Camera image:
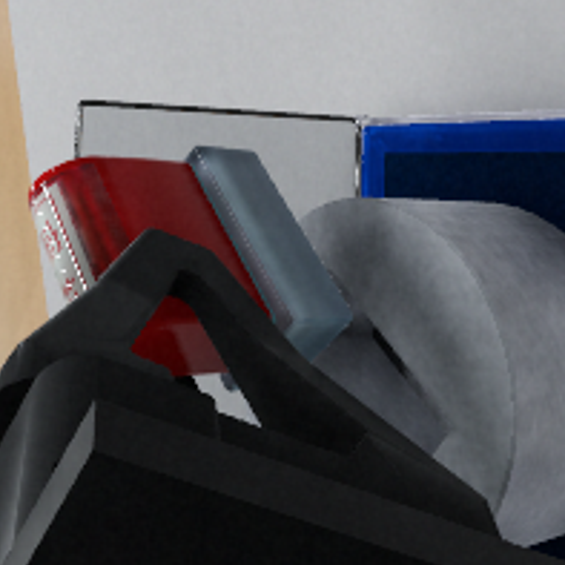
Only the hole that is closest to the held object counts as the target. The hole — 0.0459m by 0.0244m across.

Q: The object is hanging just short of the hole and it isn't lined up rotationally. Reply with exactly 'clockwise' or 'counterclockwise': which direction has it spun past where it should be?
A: clockwise
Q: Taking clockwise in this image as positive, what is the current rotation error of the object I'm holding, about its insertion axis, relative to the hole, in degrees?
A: +8°
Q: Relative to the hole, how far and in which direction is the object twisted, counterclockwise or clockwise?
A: It's twisted 8° clockwise.
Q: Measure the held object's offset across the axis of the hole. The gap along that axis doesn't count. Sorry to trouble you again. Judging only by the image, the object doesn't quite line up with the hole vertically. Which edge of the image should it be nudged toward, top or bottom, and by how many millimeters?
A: Bottom, 25.8 mm
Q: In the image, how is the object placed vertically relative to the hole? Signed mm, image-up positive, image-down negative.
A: +25.8 mm
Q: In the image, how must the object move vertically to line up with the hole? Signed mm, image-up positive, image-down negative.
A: -25.8 mm
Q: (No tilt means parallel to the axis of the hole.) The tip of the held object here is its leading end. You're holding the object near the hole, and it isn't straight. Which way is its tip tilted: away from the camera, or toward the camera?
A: away
